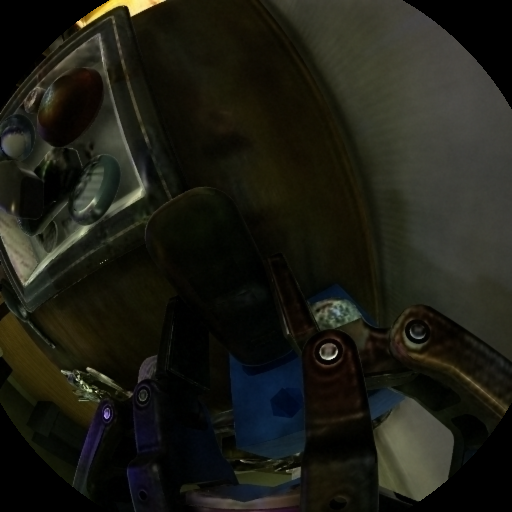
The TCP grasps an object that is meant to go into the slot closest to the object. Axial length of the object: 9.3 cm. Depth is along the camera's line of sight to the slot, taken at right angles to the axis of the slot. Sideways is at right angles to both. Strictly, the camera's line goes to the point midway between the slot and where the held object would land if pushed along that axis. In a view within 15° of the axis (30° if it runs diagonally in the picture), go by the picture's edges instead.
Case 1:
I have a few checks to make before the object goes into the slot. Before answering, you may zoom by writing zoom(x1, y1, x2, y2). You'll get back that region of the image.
zoom(100, 110, 380, 390)
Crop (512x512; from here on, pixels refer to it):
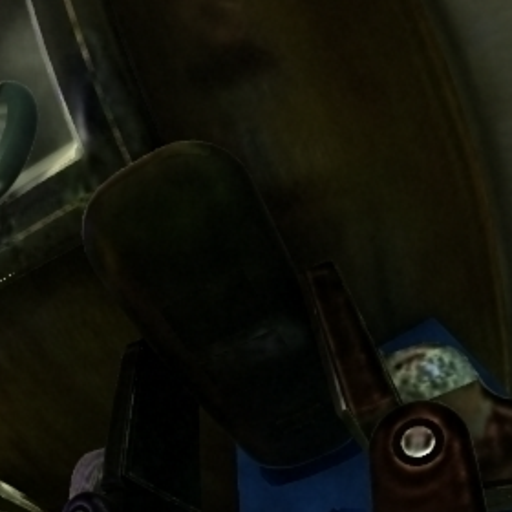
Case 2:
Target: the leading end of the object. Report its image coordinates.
(316, 447)
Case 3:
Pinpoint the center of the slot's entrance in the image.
(317, 449)
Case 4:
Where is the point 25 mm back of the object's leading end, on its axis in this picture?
(283, 402)
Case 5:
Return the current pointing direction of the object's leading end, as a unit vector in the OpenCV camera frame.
[0.40, 0.79, 0.46]
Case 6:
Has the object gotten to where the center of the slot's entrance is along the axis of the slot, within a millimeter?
Yes
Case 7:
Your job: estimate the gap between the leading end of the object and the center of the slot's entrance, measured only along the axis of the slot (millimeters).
1
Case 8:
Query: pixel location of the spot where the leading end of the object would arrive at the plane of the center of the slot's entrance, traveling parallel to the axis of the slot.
(317, 449)
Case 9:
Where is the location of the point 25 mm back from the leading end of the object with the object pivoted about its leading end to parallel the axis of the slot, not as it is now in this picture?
(278, 398)
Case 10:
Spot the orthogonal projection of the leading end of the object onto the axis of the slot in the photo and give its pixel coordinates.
(316, 447)
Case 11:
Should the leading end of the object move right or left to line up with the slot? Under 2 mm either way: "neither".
neither
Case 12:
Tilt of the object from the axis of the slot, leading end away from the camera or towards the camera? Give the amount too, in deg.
6.1 degrees away
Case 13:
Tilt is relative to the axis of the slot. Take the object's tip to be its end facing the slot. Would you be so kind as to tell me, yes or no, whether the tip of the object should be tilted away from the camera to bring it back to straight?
No
